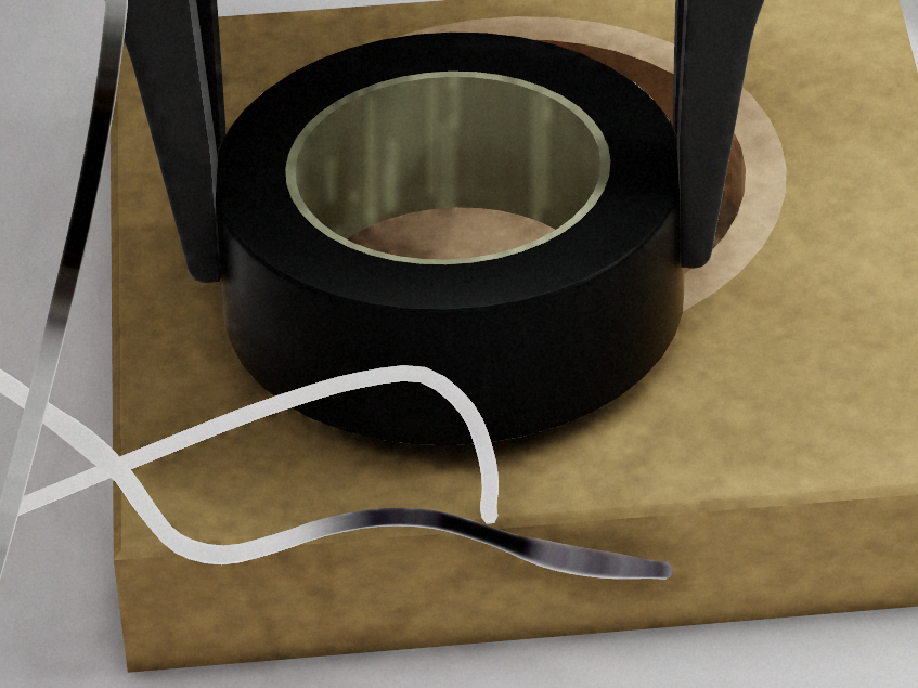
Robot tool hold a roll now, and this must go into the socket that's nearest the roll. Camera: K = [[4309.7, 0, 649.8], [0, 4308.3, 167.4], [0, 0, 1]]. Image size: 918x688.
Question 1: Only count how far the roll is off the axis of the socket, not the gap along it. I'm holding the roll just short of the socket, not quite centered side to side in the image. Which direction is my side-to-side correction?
Rightward.
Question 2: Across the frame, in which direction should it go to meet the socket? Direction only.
right
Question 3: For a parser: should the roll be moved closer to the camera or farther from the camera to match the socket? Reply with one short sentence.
It should be moved farther from the camera.
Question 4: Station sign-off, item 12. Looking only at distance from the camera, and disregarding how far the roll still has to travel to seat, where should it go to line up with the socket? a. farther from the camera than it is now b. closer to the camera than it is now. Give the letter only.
a
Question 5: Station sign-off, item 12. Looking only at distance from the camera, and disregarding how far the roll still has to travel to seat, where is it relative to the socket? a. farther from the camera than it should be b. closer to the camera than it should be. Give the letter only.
b
